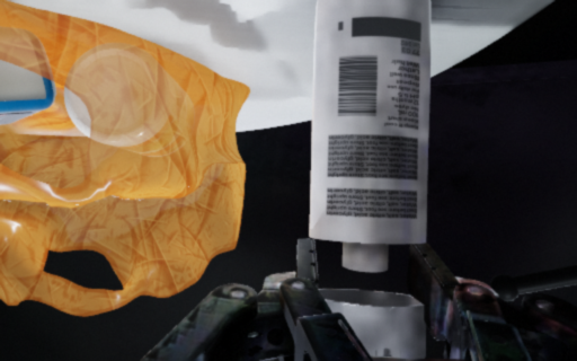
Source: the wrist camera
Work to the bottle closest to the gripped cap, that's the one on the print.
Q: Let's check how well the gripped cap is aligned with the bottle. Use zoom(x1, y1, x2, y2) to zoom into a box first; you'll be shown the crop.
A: zoom(300, 181, 480, 361)
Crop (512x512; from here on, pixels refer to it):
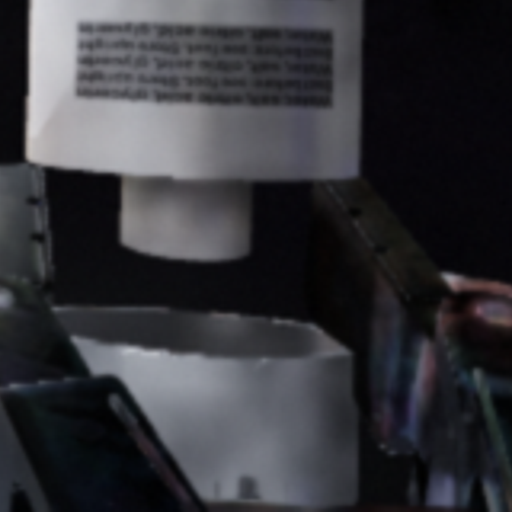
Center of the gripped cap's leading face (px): (185, 328)
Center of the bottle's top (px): (184, 247)
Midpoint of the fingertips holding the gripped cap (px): (170, 227)
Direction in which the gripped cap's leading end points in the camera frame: [0.05, -0.99, 0.09]
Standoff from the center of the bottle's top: 11.2 mm
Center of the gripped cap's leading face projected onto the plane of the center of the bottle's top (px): (187, 248)
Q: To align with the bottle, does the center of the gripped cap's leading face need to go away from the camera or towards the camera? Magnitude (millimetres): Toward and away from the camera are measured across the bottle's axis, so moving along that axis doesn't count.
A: Unclear from this view: somewhere between 6.0 mm towards and 5.0 mm away. A closer look or another angle would help.
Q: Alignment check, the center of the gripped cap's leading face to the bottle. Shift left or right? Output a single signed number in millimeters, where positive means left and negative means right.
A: 0.4
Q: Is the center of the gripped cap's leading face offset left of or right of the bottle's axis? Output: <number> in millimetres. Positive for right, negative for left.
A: 0.4
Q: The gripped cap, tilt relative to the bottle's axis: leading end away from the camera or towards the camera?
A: Away
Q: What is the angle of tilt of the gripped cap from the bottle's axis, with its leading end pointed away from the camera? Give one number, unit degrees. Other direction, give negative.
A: 3
